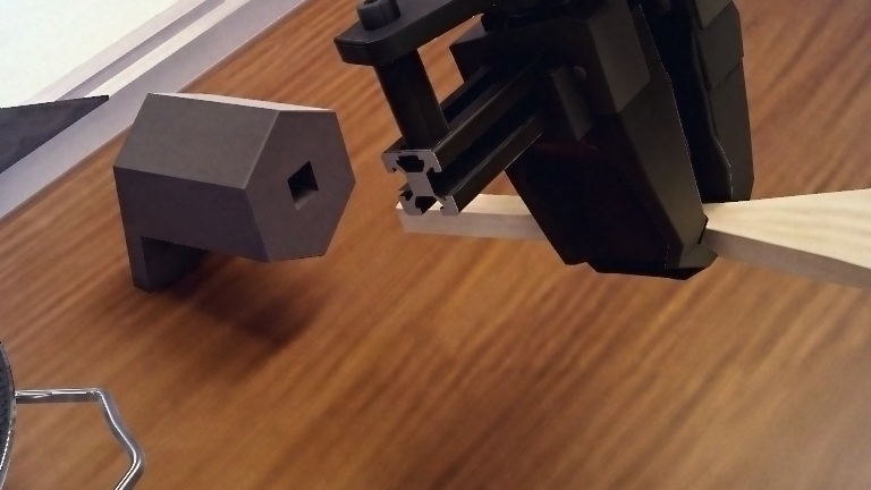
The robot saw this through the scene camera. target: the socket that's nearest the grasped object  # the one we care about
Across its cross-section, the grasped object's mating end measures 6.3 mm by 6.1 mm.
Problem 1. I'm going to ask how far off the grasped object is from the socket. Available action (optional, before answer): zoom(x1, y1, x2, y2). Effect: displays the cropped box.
zoom(240, 60, 600, 420)
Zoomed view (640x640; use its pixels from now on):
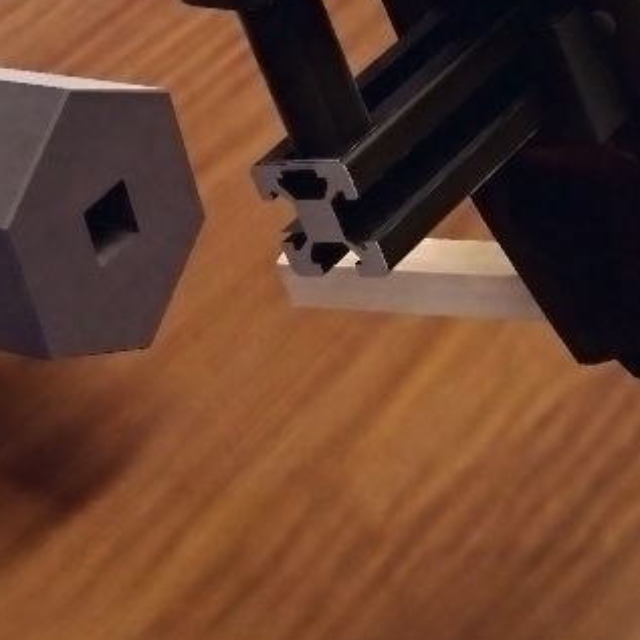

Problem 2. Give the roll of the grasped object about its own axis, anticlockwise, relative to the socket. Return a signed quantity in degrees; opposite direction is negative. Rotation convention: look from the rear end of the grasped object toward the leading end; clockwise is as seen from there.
1

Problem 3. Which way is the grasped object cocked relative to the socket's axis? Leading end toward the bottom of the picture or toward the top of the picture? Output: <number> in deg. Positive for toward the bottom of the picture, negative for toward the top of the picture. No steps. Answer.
6

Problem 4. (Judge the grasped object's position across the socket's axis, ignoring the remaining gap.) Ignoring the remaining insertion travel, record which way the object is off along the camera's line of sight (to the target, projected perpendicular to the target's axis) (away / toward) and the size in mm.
Away, 3.2 mm

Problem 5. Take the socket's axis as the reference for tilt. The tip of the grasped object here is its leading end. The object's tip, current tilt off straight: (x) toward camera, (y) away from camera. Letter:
y

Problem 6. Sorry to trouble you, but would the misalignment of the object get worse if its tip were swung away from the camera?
Yes

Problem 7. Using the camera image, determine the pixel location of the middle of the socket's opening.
(111, 223)

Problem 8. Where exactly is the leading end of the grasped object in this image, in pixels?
(294, 269)

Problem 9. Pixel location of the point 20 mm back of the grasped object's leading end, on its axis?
(437, 275)

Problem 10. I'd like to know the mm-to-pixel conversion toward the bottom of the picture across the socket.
8.6

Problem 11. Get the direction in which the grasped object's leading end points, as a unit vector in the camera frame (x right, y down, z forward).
[-0.78, -0.04, 0.63]

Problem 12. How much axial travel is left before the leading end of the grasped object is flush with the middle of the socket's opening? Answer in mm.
24.7 mm

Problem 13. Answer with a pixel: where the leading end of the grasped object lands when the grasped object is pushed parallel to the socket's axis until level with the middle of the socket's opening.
(126, 240)

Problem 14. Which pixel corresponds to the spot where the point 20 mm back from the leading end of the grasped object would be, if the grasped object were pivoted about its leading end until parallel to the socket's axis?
(443, 295)
